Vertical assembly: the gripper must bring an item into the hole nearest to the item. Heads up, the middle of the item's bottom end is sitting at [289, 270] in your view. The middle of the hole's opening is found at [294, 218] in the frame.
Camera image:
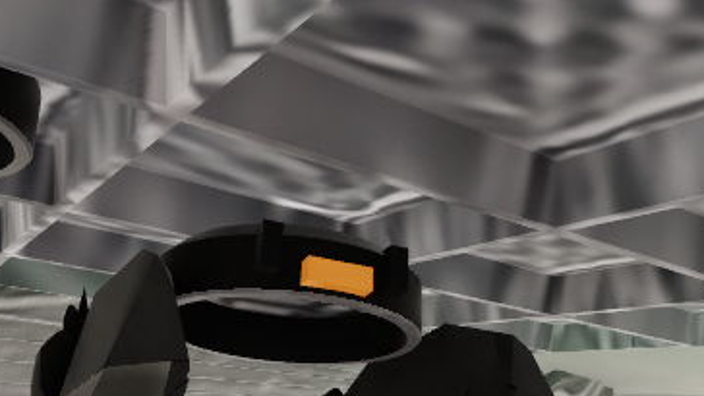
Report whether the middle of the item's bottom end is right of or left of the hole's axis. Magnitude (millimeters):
0.0 mm
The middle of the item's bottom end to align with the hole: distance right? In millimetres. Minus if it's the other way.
0.0
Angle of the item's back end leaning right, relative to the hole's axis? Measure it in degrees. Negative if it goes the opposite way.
0.6
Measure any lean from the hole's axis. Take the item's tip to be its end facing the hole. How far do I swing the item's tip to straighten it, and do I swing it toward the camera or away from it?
8.1°, toward the camera
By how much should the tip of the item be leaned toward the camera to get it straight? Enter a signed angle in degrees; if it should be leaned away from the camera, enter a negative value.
8.1°
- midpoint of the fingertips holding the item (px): [279, 303]
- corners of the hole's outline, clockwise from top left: [69, 209], [179, 119], [541, 229], [355, 271]
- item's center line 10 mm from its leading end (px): [285, 324]
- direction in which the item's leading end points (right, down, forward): [0.06, -0.95, 0.30]
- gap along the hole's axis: 9.5 mm
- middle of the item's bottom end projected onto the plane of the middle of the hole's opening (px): [294, 219]
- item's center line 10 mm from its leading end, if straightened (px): [284, 325]
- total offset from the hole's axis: 0.3 mm
